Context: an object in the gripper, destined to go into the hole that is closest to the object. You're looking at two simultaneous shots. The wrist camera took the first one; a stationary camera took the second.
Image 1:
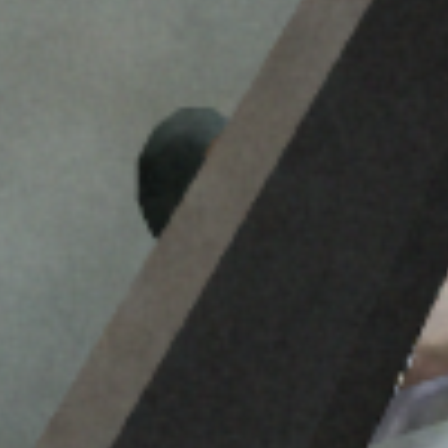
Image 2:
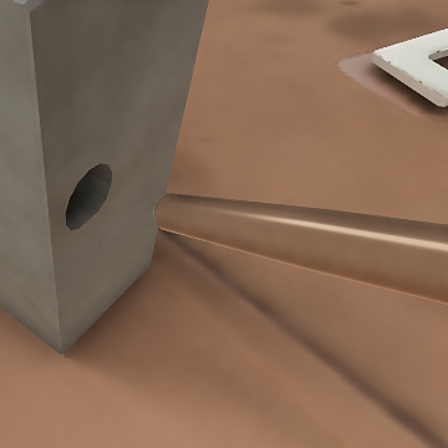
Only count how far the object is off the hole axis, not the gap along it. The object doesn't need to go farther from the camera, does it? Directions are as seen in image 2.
Yes, it does.

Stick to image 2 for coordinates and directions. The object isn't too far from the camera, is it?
No, it isn't.

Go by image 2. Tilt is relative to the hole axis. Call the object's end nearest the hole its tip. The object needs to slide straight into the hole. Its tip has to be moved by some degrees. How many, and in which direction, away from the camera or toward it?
12 degrees, toward the camera.

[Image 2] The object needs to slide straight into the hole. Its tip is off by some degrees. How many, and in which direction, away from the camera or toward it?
12 degrees, away from the camera.

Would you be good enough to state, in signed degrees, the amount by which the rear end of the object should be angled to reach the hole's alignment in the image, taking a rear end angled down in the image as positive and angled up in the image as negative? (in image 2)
+14°

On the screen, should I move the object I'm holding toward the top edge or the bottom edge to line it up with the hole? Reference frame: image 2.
bottom

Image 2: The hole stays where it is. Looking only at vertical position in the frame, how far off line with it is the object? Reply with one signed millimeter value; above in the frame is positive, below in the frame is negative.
+3 mm

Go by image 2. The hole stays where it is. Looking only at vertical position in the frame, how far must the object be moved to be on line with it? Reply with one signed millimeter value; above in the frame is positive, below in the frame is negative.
-3 mm
